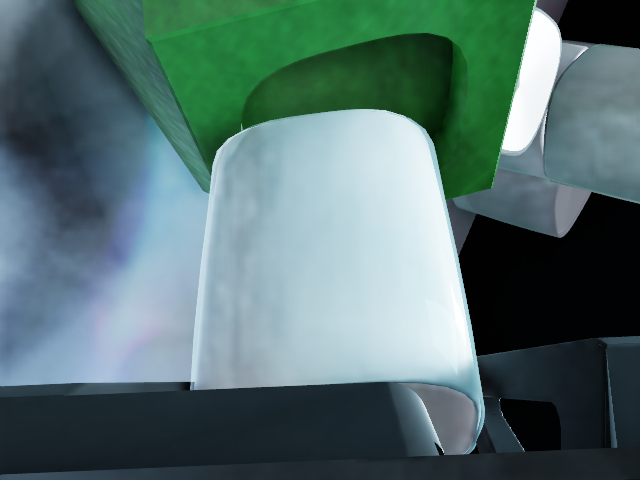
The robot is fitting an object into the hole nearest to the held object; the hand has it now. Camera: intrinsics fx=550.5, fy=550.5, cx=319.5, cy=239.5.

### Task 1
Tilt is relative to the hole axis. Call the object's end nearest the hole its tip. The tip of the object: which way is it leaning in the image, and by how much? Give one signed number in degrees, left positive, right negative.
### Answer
-9°
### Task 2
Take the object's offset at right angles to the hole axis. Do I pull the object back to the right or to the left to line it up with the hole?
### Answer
right
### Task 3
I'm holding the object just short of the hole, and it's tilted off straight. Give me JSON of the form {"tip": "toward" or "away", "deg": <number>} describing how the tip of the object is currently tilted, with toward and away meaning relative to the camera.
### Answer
{"tip": "away", "deg": 8}
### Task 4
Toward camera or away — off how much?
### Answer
12.3 mm away from the camera.
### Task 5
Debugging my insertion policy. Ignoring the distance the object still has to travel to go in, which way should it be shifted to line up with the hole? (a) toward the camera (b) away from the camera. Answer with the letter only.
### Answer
a
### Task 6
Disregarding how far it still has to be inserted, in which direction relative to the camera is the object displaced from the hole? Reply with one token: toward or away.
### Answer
away
